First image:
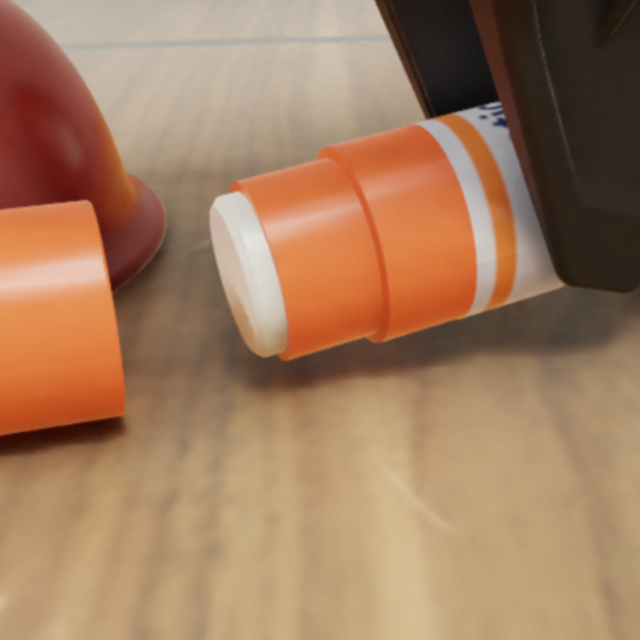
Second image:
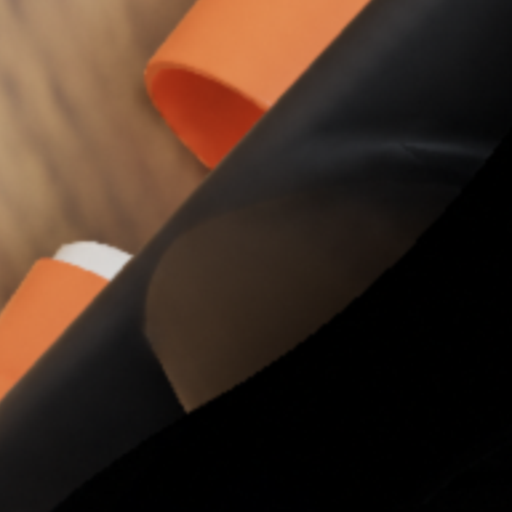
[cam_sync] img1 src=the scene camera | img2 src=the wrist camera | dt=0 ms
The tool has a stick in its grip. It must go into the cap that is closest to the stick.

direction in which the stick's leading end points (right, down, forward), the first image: [-0.93, 0.30, -0.21]
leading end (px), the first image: x=233, y=280
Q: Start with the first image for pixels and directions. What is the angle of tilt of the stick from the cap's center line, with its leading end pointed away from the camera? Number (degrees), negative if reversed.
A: 2
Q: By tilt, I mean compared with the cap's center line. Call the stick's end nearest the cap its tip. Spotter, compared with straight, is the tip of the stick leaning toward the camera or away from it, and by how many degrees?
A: Away from the camera, 2°
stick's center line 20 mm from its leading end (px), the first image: x=379, y=238
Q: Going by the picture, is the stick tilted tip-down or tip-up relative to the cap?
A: tip-down
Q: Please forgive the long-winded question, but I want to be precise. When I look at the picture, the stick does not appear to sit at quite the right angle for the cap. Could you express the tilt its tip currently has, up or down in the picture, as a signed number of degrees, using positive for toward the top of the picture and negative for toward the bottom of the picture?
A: -8°
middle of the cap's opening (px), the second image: x=248, y=152
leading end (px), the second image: x=152, y=298
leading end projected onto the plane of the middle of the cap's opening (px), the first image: x=103, y=297
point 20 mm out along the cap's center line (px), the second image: x=111, y=317
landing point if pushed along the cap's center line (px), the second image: x=263, y=164
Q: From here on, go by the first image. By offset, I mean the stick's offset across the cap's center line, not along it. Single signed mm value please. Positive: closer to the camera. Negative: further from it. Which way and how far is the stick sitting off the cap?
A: -1.2
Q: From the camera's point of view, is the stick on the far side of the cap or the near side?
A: The far side
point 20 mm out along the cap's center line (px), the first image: x=266, y=287
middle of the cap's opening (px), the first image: x=106, y=309
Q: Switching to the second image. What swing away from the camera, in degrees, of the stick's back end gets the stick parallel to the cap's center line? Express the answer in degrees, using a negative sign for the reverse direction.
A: 6
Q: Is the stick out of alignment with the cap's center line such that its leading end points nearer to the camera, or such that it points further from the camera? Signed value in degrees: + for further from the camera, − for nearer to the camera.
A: 6
